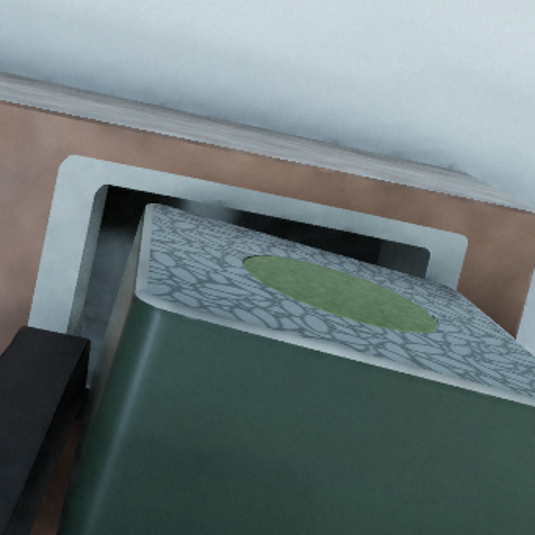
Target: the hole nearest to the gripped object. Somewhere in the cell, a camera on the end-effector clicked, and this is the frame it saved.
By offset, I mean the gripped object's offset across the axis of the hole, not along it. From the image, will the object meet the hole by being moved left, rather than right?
Yes

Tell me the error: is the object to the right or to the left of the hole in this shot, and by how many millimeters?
To the right, 3 millimeters

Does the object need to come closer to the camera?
Yes.

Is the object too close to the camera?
No.

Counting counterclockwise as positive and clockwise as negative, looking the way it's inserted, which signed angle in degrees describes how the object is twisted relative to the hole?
-5°

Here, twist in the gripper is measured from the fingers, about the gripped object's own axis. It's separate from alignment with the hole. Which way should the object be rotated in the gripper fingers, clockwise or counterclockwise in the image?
Counterclockwise
